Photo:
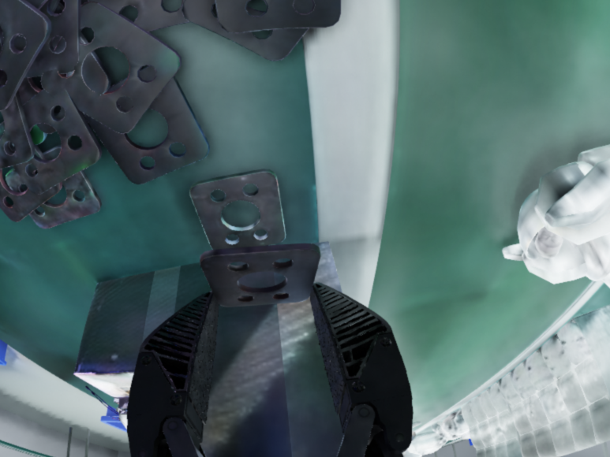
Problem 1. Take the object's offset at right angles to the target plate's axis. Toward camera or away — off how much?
5.7 mm toward the camera.

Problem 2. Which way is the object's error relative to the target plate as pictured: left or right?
Right

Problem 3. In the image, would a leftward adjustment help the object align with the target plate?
Yes

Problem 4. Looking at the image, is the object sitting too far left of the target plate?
No

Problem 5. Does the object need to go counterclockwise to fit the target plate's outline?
Yes

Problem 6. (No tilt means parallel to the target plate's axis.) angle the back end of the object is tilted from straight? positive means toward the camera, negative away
-13°

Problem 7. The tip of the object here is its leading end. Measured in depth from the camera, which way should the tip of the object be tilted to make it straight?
Away from the camera
